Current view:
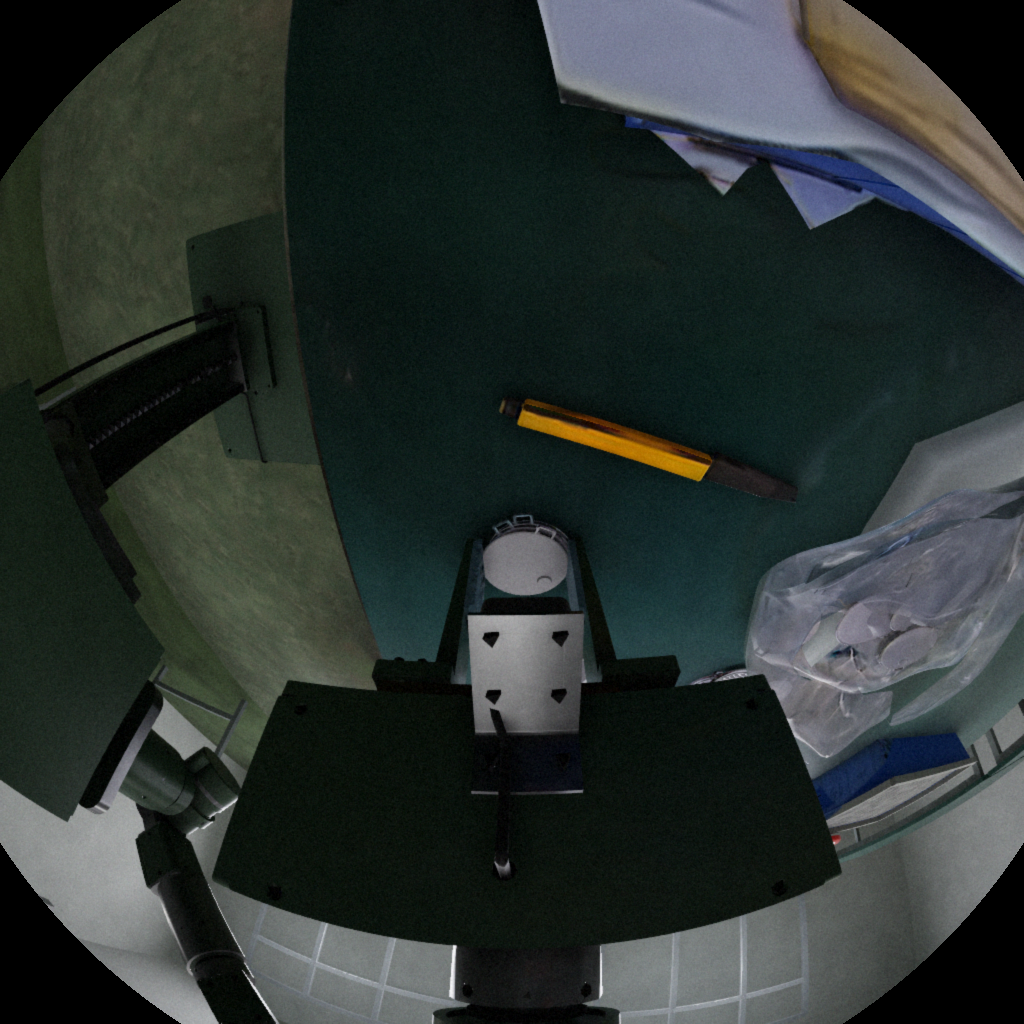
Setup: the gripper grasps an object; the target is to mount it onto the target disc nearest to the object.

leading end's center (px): (526, 560)
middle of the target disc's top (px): (527, 556)
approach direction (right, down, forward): [0.12, -0.57, 0.81]
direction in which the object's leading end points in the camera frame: [0.04, -0.59, 0.80]
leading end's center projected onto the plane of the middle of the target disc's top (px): (527, 556)
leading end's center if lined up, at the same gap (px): (526, 560)
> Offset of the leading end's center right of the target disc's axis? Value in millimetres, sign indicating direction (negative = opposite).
0.1
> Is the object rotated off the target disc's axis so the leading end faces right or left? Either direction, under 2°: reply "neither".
left
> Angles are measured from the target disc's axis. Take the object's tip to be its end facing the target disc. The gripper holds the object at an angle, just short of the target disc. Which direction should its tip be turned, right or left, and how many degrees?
Right, 5 degrees
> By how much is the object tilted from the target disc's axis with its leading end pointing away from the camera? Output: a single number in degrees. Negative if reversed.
-1
